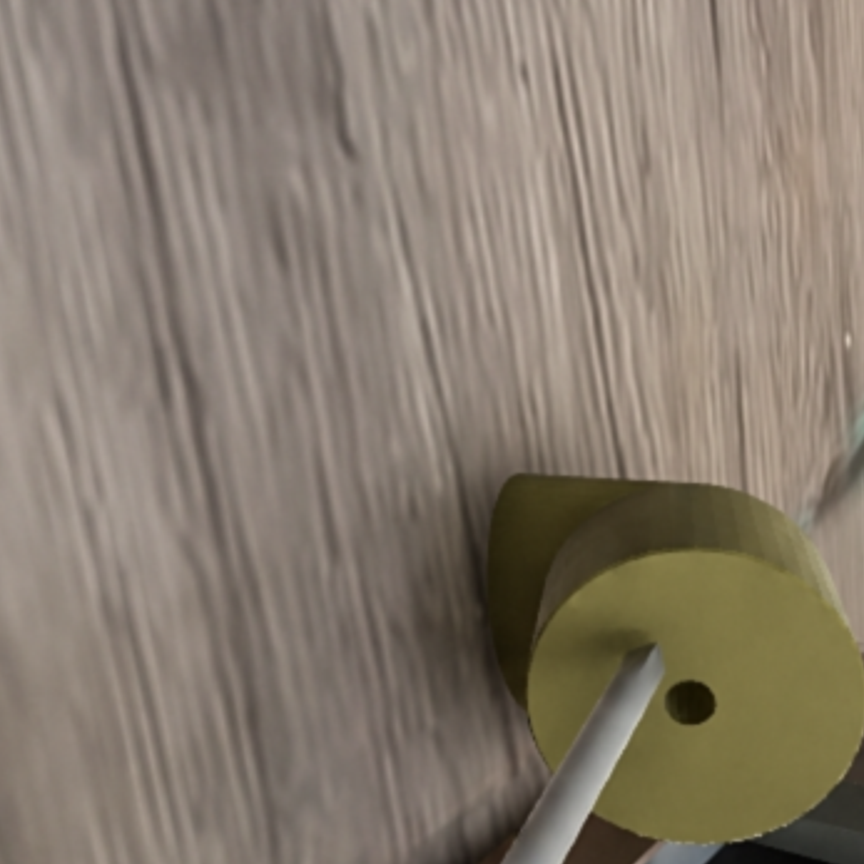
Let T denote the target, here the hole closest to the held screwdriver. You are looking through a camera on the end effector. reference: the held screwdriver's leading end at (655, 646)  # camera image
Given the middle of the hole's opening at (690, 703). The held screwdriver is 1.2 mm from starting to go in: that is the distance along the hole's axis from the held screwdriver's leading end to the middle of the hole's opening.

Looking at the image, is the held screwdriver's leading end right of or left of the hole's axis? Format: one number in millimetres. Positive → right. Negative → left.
-3.9
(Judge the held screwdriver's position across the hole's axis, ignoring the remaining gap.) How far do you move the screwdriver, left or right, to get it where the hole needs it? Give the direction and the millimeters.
3.9 mm right
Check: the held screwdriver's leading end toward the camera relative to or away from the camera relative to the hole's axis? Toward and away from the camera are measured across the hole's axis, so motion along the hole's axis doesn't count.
Toward
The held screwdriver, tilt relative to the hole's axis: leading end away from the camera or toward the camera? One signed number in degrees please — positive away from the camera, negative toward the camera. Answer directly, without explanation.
-7.2
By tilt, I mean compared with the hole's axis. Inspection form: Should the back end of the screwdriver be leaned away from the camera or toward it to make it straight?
The back end should be leaned 7.2° toward the camera.
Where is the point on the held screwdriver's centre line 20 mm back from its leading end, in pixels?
(607, 730)
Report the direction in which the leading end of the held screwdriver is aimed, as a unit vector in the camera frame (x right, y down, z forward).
[0.51, -0.43, 0.74]
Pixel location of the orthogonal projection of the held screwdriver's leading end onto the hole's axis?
(690, 706)
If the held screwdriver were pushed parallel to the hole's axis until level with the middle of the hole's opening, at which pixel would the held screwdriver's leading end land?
(655, 642)
